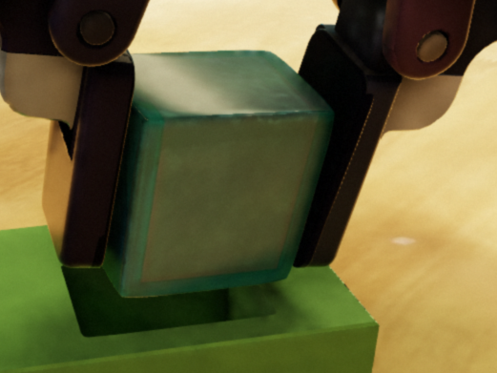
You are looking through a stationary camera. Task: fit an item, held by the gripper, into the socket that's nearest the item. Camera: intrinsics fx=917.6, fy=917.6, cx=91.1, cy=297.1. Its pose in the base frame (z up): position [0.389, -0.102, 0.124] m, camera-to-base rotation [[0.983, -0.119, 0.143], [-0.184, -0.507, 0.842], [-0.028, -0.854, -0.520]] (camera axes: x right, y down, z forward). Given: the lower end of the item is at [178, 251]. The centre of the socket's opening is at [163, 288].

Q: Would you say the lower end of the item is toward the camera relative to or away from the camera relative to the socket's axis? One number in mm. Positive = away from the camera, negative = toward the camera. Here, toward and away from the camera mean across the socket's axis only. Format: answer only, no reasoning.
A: 2

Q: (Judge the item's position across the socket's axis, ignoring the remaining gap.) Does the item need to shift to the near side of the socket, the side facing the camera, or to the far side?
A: near

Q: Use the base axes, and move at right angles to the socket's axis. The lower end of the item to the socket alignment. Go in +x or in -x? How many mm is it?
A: -x, 3 mm

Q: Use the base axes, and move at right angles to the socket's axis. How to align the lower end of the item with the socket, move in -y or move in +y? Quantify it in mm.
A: -y, 1 mm

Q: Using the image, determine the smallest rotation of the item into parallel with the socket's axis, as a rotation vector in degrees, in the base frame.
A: [-9, -7, 0]

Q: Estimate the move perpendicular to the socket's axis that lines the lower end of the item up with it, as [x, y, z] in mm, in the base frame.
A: [-3.2, -1.3, 0.0]

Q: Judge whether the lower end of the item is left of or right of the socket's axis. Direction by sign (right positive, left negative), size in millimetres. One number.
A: 3

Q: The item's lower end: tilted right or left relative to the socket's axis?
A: left

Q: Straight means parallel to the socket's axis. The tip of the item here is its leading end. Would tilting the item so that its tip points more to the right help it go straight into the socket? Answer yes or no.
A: yes

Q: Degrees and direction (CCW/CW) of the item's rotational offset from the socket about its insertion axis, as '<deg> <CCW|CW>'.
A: 9 CCW

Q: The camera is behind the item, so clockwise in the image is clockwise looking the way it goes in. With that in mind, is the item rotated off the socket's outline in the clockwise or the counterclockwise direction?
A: It's rotated off in the counterclockwise direction.

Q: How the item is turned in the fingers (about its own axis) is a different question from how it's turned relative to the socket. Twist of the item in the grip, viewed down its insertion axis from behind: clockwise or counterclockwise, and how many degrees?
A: Counterclockwise 9°

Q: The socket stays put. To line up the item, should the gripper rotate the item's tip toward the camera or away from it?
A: Rotate the tip 7° toward the camera.

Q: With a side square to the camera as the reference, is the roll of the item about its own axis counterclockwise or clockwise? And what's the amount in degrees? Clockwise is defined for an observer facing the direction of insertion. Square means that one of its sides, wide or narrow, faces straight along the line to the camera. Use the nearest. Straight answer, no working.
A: counterclockwise, 31°

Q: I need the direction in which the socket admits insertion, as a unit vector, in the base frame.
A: [0.00, 0.00, -1.00]
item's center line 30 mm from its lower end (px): [211, 103]
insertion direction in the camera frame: [0.03, 0.85, 0.52]
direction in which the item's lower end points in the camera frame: [-0.12, 0.78, 0.62]
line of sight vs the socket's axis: 59°
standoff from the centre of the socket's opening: 7 mm
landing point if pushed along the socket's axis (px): [178, 283]
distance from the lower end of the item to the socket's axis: 3 mm
